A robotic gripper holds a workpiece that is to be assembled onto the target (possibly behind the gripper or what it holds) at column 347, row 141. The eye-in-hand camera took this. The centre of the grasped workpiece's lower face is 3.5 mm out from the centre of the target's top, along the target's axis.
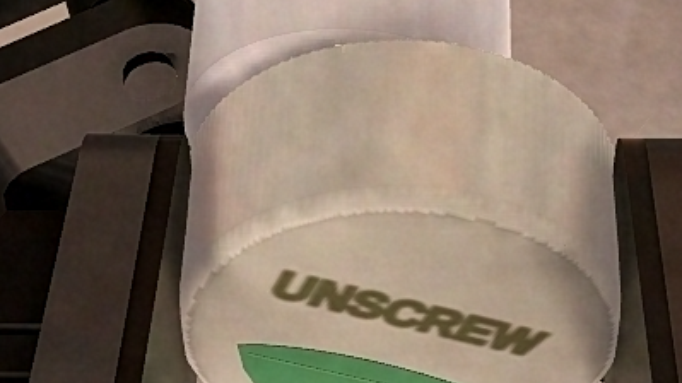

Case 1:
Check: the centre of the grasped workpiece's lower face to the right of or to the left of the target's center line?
Right
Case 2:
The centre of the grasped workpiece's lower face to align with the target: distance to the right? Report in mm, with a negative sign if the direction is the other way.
-4.3
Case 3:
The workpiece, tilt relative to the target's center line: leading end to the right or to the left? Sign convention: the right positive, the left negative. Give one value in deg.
-1
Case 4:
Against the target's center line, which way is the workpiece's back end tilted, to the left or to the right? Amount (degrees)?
Right, 1°
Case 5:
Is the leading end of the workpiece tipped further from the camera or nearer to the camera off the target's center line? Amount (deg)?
Further, 5°
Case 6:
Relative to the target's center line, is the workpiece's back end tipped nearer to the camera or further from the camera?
Nearer
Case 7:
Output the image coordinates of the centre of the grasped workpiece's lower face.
[403, 182]
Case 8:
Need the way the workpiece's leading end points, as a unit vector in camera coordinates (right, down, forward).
[-0.01, -0.72, 0.69]
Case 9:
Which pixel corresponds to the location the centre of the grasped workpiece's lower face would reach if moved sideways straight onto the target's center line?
[345, 180]
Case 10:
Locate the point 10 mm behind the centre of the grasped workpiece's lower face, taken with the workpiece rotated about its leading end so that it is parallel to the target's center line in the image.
[399, 301]
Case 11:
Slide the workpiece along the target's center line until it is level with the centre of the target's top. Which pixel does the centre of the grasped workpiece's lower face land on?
[404, 143]
